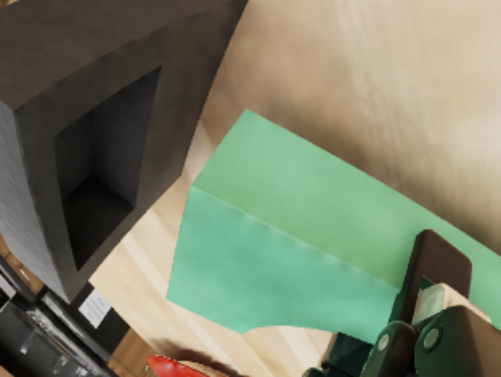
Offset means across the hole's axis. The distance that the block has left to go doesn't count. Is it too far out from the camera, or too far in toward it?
Too far out from the camera, 5 mm.
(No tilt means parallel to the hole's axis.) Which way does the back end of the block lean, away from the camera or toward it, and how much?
Away from the camera, 2.2 degrees.
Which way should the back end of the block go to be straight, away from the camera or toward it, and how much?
Toward the camera, 2.2 degrees.
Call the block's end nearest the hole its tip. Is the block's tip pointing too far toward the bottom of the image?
Yes
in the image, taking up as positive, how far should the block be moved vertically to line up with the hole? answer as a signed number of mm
-9 mm
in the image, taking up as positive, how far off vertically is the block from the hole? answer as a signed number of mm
+9 mm
